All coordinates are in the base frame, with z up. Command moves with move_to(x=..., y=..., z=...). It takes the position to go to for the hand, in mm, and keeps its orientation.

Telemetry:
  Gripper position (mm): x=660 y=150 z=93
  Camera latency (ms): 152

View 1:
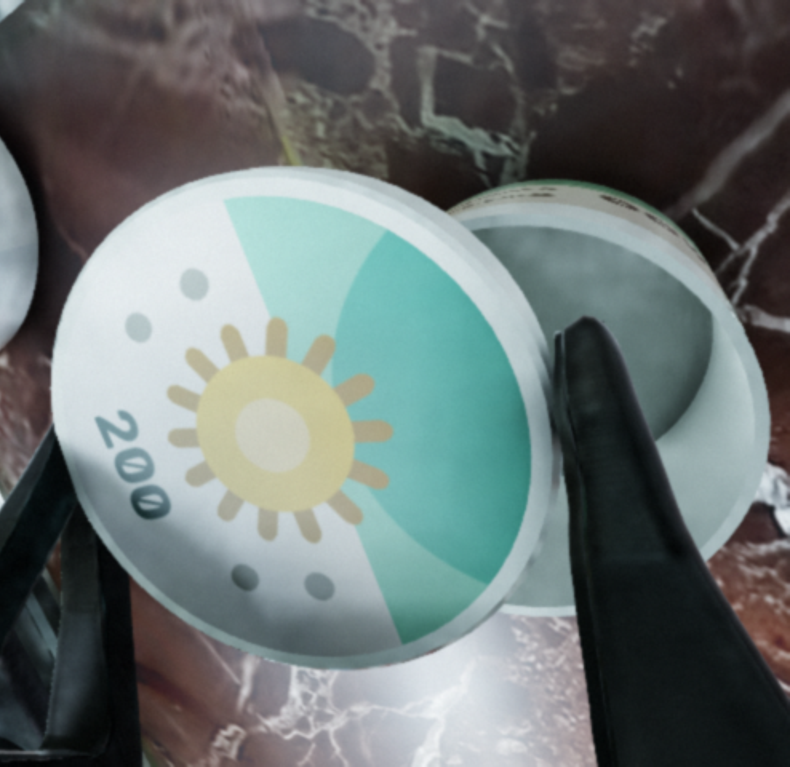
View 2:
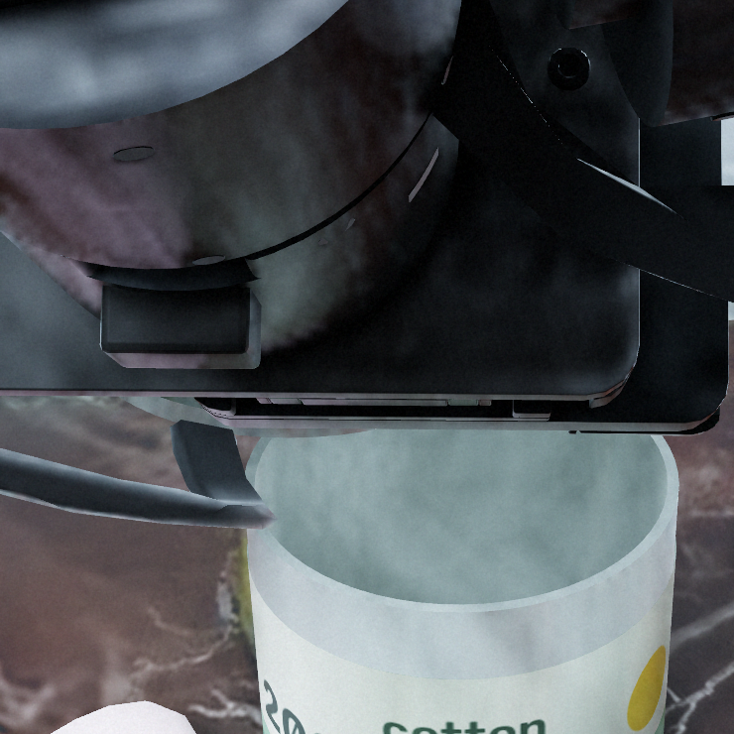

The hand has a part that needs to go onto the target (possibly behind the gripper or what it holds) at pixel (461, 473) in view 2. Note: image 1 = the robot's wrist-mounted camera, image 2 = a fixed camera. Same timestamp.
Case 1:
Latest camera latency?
152 ms
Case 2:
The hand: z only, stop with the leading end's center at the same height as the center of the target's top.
move_to(x=660, y=150, z=69)
